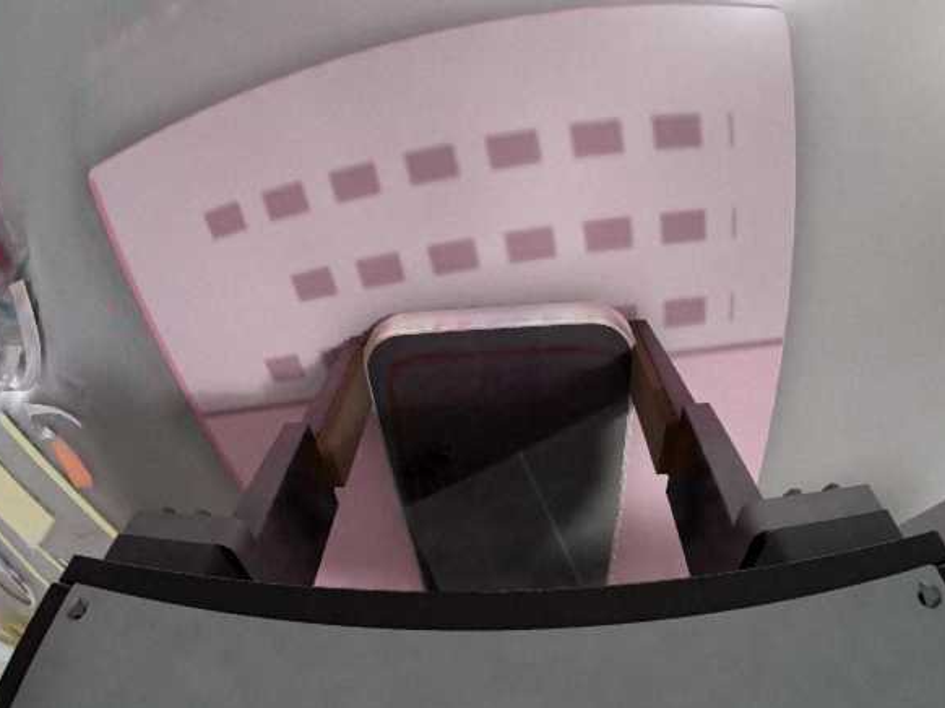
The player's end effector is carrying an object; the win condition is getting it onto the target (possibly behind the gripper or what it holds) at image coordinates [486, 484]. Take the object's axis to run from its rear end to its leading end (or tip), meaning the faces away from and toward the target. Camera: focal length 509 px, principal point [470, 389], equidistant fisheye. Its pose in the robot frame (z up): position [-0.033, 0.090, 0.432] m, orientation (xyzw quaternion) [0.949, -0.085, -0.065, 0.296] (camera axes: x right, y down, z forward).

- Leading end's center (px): [512, 509]
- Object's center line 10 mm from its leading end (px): [511, 529]
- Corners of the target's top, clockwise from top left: [82, 172], [788, 5], [712, 634], [360, 655]
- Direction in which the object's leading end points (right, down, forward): [0.06, -0.55, 0.83]
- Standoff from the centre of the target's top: 4.3 mm
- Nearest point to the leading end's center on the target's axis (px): [486, 492]
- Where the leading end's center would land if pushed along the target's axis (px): [512, 500]
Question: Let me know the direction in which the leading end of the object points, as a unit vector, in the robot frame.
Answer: [-0.02, -0.03, -1.00]
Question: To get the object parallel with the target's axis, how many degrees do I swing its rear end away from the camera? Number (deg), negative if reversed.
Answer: 1.7
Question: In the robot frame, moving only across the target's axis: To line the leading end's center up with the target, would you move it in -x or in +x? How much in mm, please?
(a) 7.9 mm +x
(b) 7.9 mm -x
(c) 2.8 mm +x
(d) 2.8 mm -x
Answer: b
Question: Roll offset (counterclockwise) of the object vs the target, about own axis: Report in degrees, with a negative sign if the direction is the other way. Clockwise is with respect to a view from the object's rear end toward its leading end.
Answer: -5.5
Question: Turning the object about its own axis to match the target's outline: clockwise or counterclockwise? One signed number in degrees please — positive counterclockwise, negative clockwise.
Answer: 5.5
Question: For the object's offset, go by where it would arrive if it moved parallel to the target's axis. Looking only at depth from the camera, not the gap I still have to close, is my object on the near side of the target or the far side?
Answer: It's on the far side.
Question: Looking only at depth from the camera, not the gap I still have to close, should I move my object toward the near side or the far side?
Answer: Toward the near side.
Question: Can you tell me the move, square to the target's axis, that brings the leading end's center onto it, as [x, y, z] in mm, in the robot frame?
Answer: [-7.9, 10.0, 0.0]
